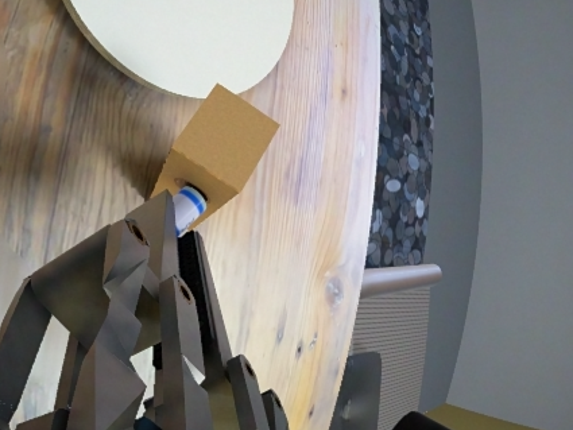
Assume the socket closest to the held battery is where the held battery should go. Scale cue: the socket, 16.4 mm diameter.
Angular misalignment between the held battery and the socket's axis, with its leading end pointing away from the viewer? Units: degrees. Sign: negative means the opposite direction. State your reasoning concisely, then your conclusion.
If it were straight, the held battery would be seen about 73° from end-on
It's seen about 66° from end-on
Its rear end leans 73 - 66 = 7° toward the viewer, so its leading end points away from the viewer
Answer: 7
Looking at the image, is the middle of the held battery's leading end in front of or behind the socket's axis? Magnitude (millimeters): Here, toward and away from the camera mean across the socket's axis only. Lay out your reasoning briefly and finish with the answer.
Leading end at (195, 197), socket at (192, 190)
Gap along the axis ≈ 2.9 mm
Pushed straight in, it lands at (198, 192)
Its miss has a component of 2.0 px toward the viewer
Scale that way ≈ 0.68 px/mm
Offset = 2.0 / 0.68 = 2.9 mm
Answer: 2.9 mm in front
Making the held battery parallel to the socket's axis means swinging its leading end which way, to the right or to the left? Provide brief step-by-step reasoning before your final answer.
Leading end at (195, 197)
10 mm back along its center line: (180, 212)
If it were straight, that would be at (183, 215)
The difference has a component of 4.6 px to the left
At about 2.26 px/mm, that's 4.6 / 2.26 = 2.0 mm
Its rear end leans asin(2.0 / 10) = 12° that way, so its leading end points to the right
Answer: left
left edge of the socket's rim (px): (177, 181)
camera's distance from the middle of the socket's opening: 18.8 cm
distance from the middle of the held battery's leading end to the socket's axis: 4.1 mm
